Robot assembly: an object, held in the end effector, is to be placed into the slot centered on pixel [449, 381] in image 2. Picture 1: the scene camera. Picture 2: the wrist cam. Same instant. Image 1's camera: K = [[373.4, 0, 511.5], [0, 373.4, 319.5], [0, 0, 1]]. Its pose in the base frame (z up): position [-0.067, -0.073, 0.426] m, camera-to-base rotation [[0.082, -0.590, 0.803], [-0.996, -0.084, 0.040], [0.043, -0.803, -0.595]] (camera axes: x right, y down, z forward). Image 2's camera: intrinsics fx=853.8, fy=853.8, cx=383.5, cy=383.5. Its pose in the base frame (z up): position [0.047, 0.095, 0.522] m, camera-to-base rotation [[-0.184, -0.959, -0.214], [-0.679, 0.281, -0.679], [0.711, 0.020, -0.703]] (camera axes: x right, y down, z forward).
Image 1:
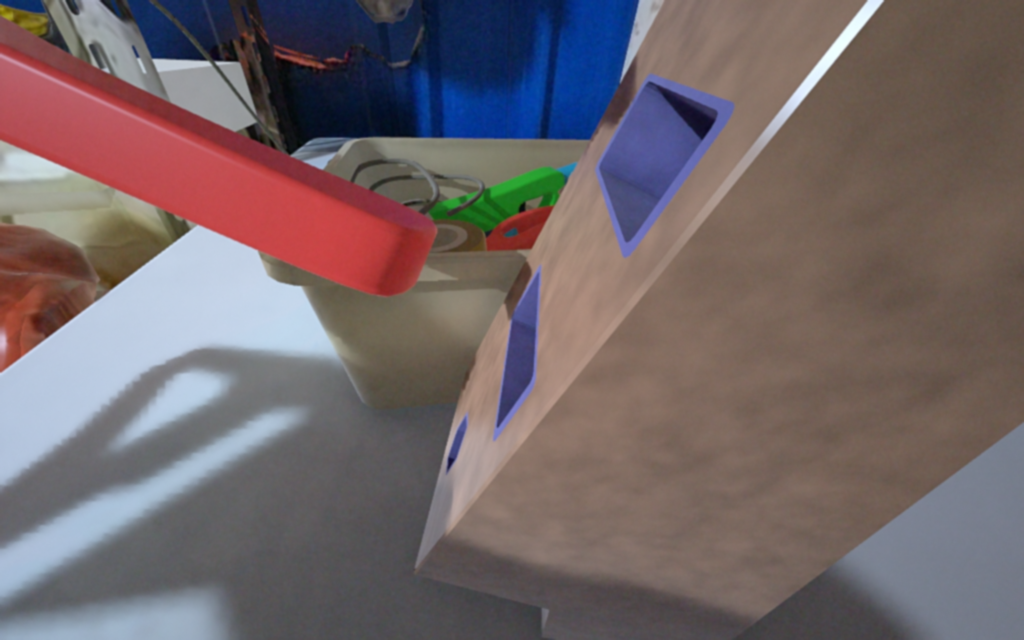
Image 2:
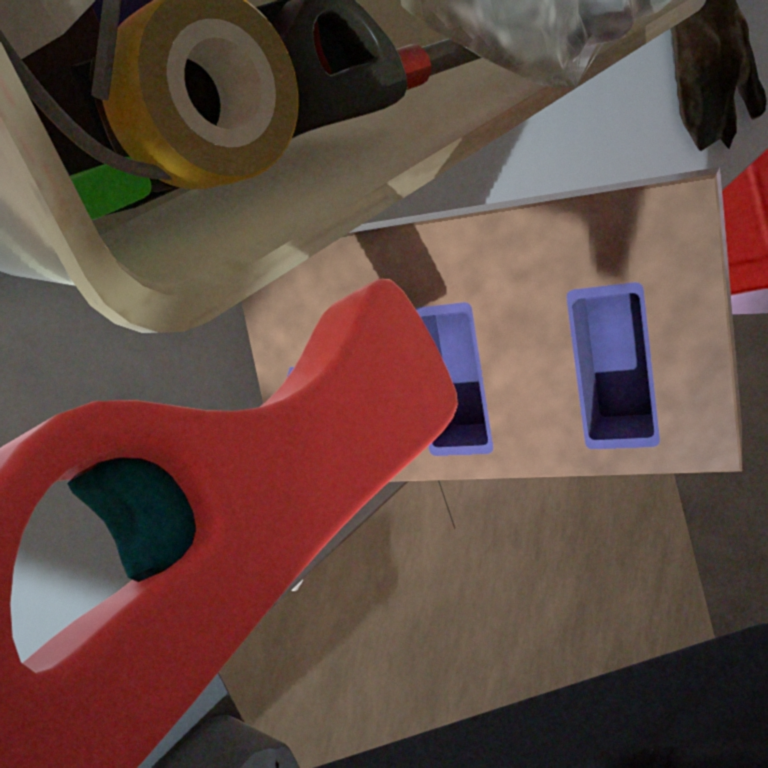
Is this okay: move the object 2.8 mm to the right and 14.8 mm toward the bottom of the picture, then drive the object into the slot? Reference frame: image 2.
Not yet. Roll the object 20 deg clockwise, as seen from its rear end. Then make that move, and guide it straight in.
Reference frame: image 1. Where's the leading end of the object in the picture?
(425, 259)
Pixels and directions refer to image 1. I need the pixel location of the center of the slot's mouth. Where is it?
(520, 340)
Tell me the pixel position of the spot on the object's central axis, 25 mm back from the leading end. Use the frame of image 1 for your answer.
(319, 212)
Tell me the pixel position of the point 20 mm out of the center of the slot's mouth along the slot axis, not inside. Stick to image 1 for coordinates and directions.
(432, 305)
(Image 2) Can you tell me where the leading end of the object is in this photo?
(407, 349)
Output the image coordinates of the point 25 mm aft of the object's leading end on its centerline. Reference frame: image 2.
(369, 378)
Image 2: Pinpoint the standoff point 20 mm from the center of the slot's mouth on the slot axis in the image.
(425, 403)
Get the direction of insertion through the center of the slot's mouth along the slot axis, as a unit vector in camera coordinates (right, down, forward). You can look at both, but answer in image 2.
[0.37, -0.27, 0.89]
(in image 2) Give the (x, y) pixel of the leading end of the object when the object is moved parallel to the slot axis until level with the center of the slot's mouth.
(440, 326)
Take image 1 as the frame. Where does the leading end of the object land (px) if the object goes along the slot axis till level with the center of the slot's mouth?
(524, 301)
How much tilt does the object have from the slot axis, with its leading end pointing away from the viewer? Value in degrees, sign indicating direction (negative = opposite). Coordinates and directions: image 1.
1
